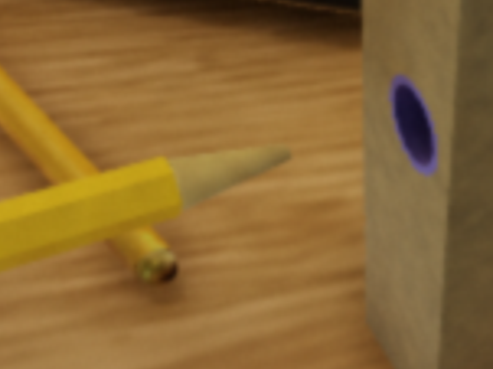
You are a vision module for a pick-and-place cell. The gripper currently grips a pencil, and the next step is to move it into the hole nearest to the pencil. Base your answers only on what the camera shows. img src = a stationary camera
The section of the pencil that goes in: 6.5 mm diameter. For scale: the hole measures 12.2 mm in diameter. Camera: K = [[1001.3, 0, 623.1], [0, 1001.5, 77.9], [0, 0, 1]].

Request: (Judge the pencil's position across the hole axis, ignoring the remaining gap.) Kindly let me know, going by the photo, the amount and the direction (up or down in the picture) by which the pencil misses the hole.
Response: Up, 2 mm
